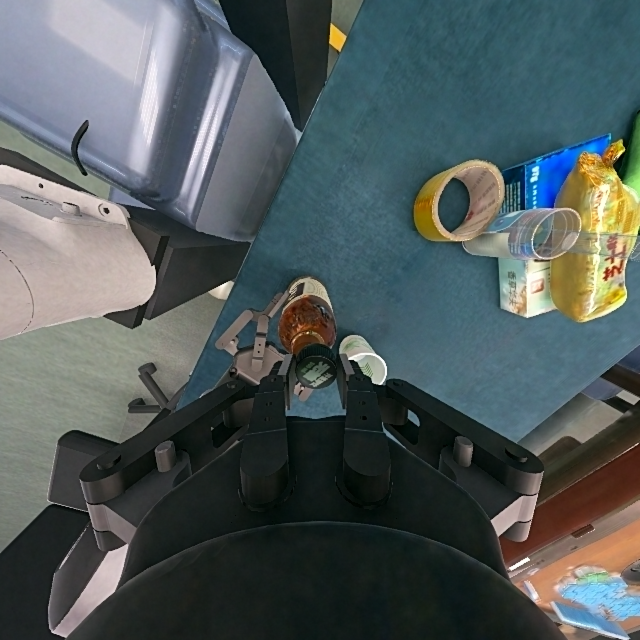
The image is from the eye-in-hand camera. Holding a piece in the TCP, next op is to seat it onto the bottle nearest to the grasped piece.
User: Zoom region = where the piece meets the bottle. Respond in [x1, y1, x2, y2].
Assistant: [270, 300, 370, 400]
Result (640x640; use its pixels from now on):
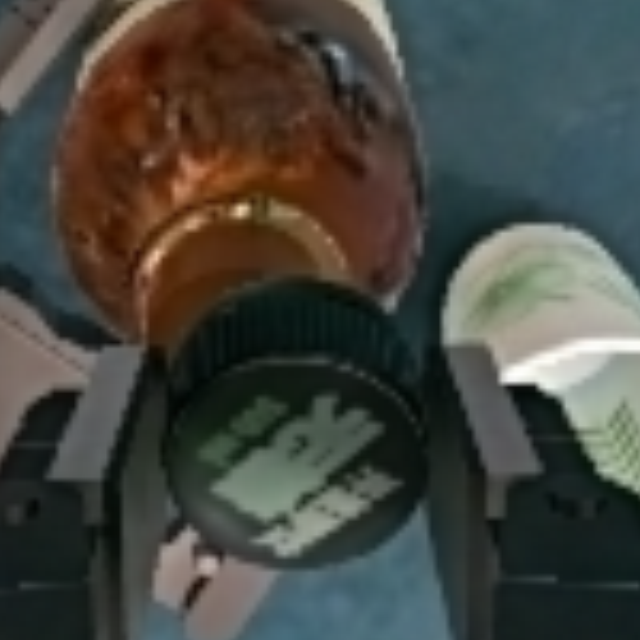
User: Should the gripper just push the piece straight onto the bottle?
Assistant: Not yet. Swing the piece's tail end 2.2° towards the camera, pivoting on its leading end. Shift the piece 7.4 mm left and 5.0 mm away from the camera. Then push it straight on.
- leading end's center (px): x=294, y=385
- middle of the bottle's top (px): x=237, y=352
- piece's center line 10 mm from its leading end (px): x=294, y=435
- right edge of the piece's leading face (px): x=420, y=389
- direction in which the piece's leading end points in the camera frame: [-0.02, -0.40, 0.92]
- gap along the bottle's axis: 15.8 mm
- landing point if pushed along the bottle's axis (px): x=294, y=321
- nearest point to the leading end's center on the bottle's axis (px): x=232, y=419
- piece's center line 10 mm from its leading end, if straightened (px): x=295, y=432
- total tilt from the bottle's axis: 2.2°
